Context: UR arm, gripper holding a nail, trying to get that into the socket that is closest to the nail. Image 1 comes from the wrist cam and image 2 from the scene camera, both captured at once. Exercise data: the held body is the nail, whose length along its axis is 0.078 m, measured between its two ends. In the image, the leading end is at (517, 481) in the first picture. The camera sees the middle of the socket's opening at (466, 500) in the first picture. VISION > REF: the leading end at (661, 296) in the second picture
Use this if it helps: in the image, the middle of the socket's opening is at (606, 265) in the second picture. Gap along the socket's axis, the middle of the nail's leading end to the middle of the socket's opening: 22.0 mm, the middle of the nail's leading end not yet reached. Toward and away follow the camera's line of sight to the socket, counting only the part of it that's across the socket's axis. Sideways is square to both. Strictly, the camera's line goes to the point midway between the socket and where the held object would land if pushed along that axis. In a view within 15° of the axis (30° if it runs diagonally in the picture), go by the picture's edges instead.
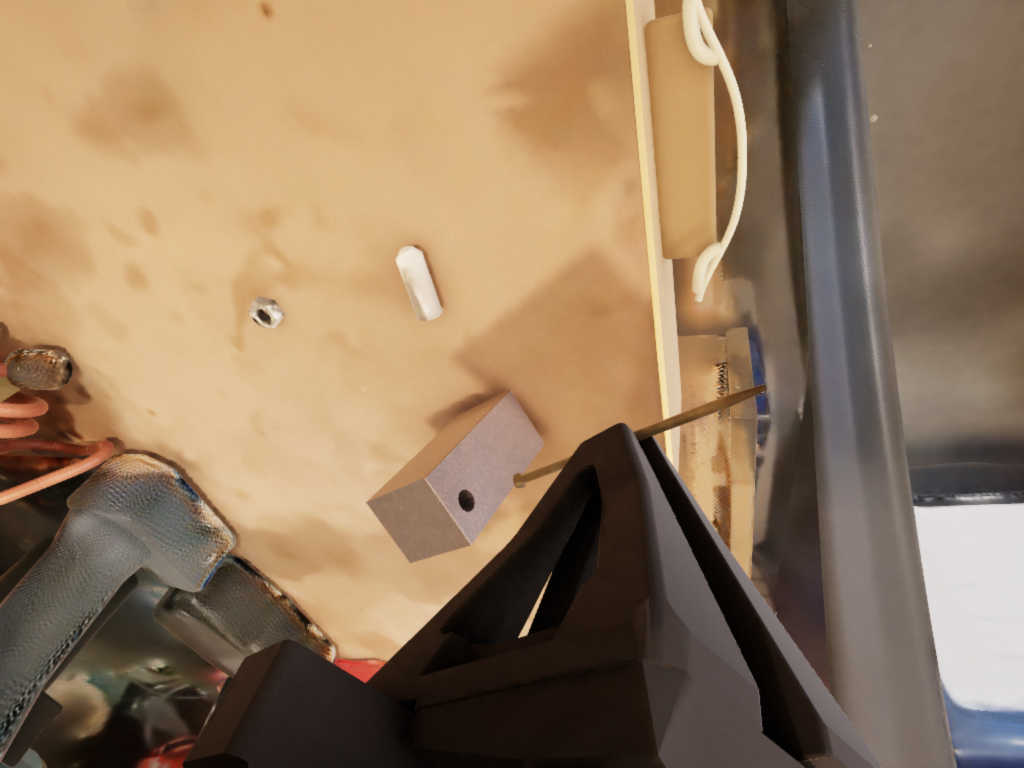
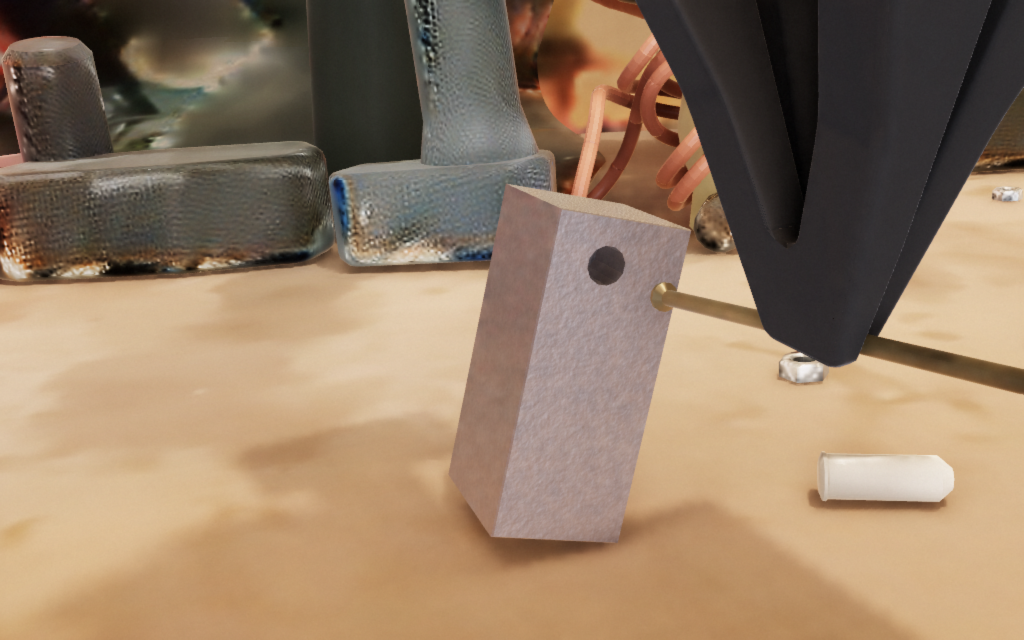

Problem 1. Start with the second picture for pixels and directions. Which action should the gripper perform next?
Tilt the nail's tail end 7.8° down in the image, pivoting on its leading end. Then push it straight in.
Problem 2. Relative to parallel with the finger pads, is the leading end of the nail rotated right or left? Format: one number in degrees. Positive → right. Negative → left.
-0.2
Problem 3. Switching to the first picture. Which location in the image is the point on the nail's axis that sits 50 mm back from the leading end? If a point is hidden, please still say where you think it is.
(653, 429)
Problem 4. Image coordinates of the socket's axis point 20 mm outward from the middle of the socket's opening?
(512, 484)
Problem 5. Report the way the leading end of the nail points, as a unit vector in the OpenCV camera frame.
[-0.64, 0.36, 0.68]
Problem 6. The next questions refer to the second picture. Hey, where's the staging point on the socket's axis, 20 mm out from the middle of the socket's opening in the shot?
(655, 291)
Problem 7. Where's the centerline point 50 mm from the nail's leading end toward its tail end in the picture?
(882, 347)
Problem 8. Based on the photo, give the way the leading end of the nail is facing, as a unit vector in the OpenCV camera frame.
[-0.40, -0.14, 0.91]
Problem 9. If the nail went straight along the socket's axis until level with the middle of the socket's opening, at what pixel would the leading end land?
(606, 267)
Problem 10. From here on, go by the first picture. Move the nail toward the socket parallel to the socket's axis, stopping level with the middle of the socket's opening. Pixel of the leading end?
(466, 500)
